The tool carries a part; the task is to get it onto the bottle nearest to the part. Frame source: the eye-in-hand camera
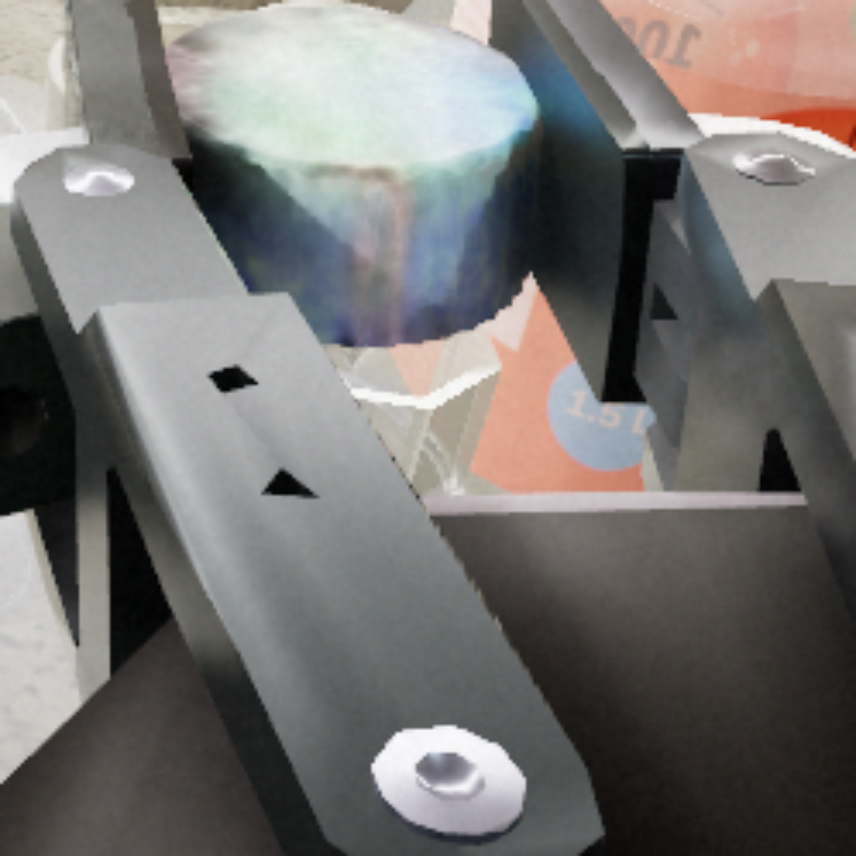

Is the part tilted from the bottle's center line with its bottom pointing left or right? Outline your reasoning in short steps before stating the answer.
Bottom at (331, 242)
10 mm back along its center line: (337, 141)
If it were straight, that would be at (357, 143)
The difference has a component of 19.7 px left
At about 11.9 px/mm, that's 19.7 / 11.9 = 1.7 mm
Its back end leans asin(1.7 / 10) = 10° that way, so its bottom points right
Answer: right
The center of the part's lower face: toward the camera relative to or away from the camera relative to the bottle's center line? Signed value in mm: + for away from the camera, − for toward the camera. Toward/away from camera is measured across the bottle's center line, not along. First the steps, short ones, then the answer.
Bottom at (331, 242), bottle at (341, 308)
Gap along the axis ≈ 5.3 mm
Pushed straight on, it lands at (317, 292)
Its miss has a component of 8.0 px away from the camera
Scale that way ≈ 5.79 px/mm
Offset = 8.0 / 5.79 = 1.4 mm
Answer: 1.4
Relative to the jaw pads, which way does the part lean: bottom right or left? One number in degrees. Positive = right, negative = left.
-1
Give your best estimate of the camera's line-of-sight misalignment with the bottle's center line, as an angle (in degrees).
59°
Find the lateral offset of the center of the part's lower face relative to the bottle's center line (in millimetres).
2.7 mm
